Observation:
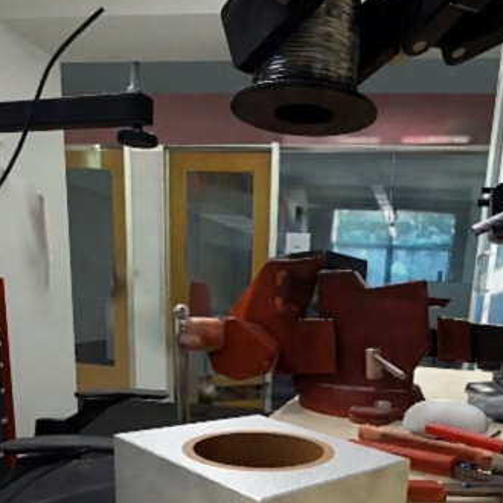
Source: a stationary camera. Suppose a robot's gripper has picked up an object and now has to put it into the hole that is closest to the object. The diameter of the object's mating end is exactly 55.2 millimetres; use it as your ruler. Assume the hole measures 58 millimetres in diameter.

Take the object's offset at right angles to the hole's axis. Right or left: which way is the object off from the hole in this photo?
It's off to the right.
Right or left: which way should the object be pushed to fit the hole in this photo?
It should be pushed to the left.
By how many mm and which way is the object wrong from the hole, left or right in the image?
12.6 mm right
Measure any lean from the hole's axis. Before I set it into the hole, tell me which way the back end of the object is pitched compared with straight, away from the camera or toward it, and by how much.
Away from the camera by 2°
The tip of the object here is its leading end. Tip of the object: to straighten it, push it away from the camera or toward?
Away
